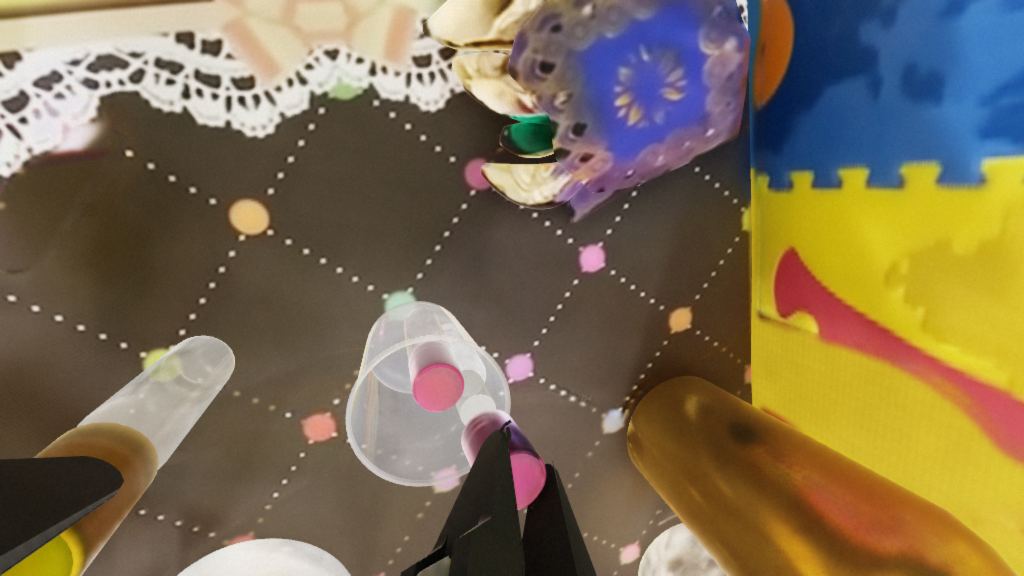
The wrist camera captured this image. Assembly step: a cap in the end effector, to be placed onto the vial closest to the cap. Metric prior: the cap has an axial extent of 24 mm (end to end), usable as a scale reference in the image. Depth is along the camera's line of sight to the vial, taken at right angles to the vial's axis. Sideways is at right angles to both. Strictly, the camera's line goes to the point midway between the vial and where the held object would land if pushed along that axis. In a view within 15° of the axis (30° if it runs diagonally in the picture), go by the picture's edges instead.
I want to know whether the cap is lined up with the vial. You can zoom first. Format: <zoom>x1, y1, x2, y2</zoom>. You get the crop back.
<zoom>400, 370, 570, 540</zoom>
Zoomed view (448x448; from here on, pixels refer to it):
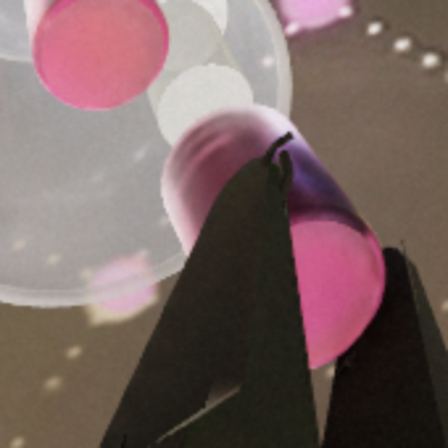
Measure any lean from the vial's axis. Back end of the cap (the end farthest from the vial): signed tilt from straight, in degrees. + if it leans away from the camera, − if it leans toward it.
-2°
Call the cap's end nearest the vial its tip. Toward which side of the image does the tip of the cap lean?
Left
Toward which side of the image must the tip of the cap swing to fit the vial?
Right
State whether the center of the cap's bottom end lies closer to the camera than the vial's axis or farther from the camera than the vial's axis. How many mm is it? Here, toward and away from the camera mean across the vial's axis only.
2.1 mm closer
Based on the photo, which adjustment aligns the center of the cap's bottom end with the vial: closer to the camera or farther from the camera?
Farther
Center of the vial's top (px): (206, 109)
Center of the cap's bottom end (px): (235, 174)
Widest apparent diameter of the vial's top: 99 px
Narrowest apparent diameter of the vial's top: 85 px
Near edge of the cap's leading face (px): (208, 112)
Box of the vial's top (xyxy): [157, 65, 253, 154]
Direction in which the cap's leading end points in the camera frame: [-0.33, -0.16, 0.93]
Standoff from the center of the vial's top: 18.8 mm
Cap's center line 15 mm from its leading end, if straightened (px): (270, 254)
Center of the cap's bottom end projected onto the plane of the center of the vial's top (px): (200, 95)
